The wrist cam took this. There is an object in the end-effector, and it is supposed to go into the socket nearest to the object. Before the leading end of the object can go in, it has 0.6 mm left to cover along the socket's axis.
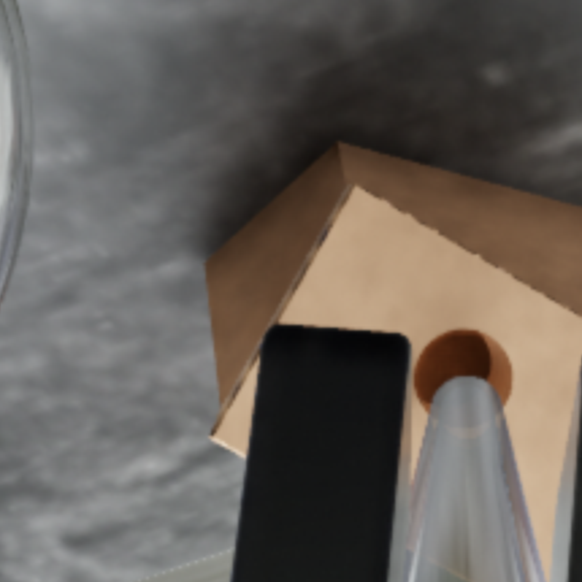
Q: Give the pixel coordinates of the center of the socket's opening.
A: [463, 378]
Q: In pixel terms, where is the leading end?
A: [466, 412]
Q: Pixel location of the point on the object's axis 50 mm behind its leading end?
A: [466, 447]
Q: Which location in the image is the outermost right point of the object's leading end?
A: [503, 412]
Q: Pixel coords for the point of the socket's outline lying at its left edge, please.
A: [413, 379]
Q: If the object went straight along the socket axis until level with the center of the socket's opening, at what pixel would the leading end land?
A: [466, 411]
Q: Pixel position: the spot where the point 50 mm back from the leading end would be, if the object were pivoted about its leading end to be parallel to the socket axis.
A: [505, 455]
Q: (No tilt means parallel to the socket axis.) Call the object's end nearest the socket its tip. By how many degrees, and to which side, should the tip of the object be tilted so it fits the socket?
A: 5° to the left
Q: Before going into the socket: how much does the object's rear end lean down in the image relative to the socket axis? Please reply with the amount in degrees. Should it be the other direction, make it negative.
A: -1
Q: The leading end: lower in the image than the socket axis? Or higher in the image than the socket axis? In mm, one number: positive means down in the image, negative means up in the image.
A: 4.6
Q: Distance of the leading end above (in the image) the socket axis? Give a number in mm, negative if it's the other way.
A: -4.6
